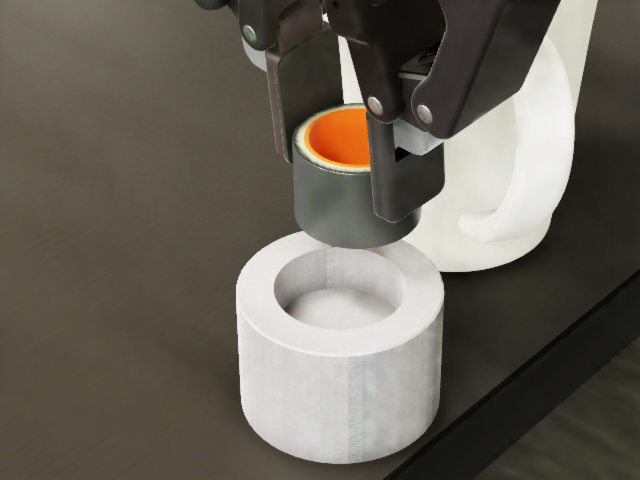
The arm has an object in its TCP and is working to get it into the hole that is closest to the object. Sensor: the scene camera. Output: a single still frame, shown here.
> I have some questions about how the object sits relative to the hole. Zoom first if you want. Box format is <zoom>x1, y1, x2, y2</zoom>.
<zoom>140, 110, 490, 460</zoom>
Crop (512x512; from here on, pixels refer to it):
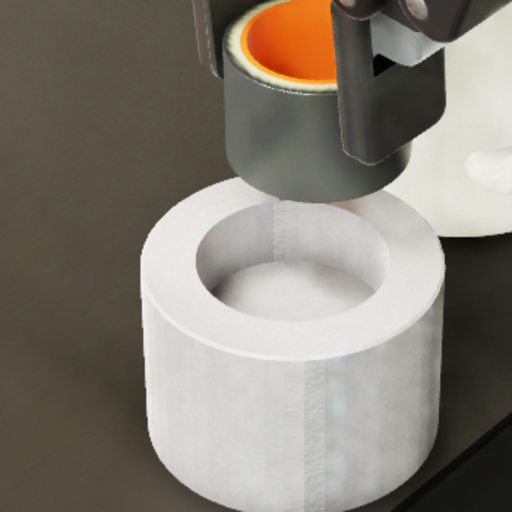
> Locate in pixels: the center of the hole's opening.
(292,259)
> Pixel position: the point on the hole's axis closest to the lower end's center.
(292,207)
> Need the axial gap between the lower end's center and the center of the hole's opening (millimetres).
12.3
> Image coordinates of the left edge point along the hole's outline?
(195,258)
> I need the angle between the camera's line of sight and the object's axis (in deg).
54
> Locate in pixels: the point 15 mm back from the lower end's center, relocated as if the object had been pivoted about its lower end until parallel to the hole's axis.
(319,84)
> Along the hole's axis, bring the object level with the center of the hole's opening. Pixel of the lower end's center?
(318,199)
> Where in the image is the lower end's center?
(318,148)
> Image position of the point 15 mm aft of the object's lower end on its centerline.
(318,84)
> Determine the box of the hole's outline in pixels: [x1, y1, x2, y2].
[195, 200, 389, 321]
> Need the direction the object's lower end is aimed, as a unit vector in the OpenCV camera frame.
[0.02, 0.80, 0.60]
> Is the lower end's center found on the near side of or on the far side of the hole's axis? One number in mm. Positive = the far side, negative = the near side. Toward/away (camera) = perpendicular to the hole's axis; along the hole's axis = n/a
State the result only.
18.9
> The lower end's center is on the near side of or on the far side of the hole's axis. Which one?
far side
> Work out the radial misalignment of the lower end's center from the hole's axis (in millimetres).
19.5
